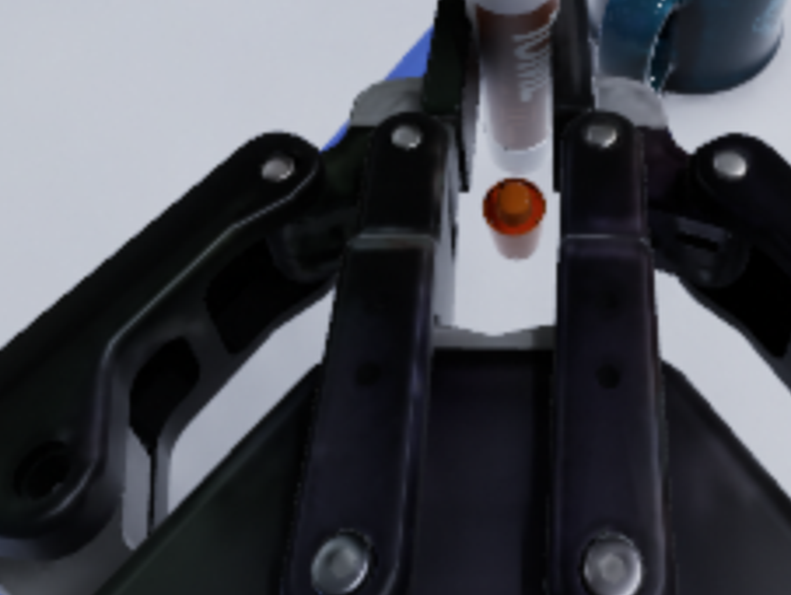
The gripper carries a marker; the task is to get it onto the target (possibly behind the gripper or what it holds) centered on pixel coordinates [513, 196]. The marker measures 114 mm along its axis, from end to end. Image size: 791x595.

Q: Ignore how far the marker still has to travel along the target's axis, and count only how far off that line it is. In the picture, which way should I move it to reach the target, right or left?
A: left

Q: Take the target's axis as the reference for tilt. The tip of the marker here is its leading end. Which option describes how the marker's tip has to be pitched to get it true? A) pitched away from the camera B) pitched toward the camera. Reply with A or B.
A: B
